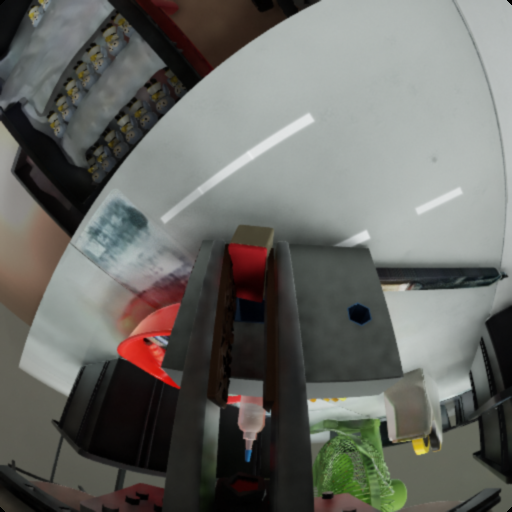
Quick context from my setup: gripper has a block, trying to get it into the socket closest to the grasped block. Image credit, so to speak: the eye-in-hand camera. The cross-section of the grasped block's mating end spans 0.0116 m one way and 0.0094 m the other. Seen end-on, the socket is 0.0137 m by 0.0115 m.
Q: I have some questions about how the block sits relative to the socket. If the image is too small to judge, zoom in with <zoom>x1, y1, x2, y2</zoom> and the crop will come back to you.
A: <zoom>170, 170, 360, 360</zoom>
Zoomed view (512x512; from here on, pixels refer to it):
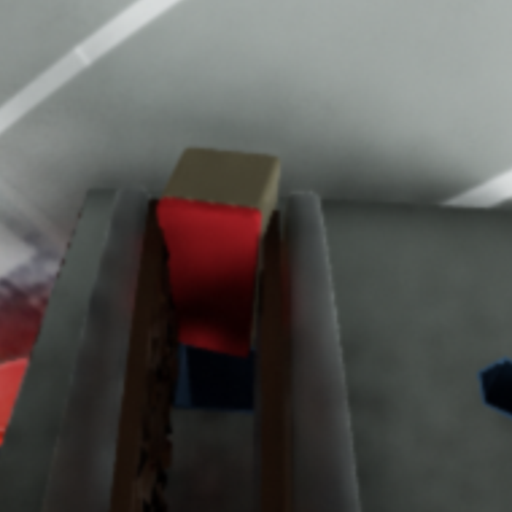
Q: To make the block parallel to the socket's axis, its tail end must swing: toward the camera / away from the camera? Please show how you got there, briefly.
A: If it were straight, the block would be seen about 38° from end-on
It's seen about 29° from end-on
Its tail end leans 38 - 29 = 9° toward the camera, so its leading end points away from the camera
=> Away
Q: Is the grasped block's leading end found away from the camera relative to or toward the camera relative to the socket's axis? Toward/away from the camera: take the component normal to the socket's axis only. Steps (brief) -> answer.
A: Leading end at [221, 325], socket at [221, 377]
Gap along the axis ≈ 9.1 mm
Pushed straight in, it lands at [222, 360]
Its miss has a component of 17.1 px away from the camera
Scale that way ≈ 5.09 px/mm
Offset = 17.1 / 5.09 = 3.4 mm
=> Away
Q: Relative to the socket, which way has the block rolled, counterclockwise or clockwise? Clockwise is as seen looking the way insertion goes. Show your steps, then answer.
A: Across its leading end, its midline runs from [186, 316] to [256, 335]
Matched to the socket, that would run from [184, 323] to [257, 328]
So it's rolled about 12° clockwise
=> Clockwise
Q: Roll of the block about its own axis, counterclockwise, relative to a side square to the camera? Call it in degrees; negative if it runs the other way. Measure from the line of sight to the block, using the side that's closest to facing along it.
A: -19
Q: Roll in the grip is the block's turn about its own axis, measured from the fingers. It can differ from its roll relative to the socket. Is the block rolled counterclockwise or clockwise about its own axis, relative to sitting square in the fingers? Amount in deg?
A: Clockwise, 15 degrees
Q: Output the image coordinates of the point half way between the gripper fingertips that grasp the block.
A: [218, 261]
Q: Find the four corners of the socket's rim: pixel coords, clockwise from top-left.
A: [184, 346], [266, 351], [262, 411], [174, 404]
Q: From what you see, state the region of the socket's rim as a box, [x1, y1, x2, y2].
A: [174, 346, 266, 411]
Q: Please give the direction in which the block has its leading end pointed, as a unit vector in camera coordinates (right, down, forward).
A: [0.01, 0.61, 0.80]
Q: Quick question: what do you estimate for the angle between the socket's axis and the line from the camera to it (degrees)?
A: 34 degrees
